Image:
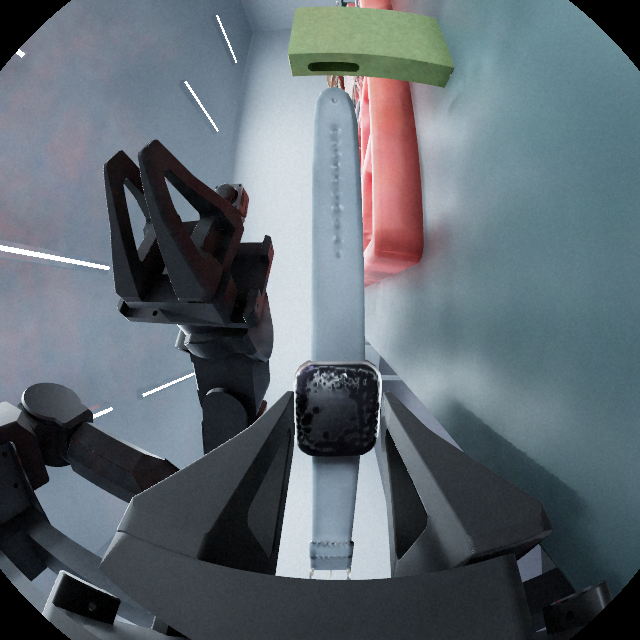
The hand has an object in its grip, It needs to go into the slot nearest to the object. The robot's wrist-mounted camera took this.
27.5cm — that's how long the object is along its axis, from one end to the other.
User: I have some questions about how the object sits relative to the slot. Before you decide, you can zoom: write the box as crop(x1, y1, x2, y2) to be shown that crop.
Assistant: crop(240, 0, 460, 220)
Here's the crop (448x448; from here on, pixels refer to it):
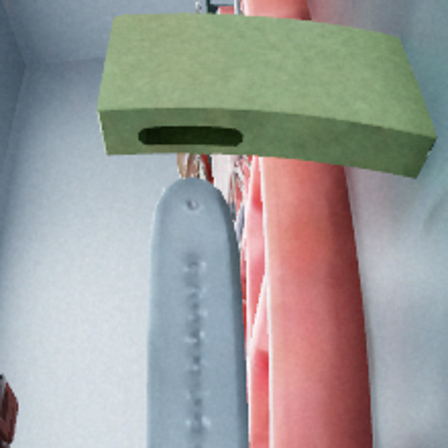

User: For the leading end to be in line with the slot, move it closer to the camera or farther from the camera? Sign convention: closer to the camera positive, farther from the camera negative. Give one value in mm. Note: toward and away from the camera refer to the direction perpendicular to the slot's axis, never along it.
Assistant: +11.2

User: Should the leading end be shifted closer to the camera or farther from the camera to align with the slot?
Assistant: Closer

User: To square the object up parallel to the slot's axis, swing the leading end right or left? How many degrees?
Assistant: Right, 2°

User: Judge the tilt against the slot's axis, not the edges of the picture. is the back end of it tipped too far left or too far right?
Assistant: right
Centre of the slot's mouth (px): [190, 135]
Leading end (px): [191, 179]
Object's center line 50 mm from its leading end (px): [195, 339]
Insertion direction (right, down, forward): [0.03, -1.00, -0.04]
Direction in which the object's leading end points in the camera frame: [0.00, -1.00, -0.03]
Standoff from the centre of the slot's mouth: 5.7 mm
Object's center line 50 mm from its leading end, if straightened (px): [189, 340]
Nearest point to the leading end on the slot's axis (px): [190, 149]
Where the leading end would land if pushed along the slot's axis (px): [192, 165]
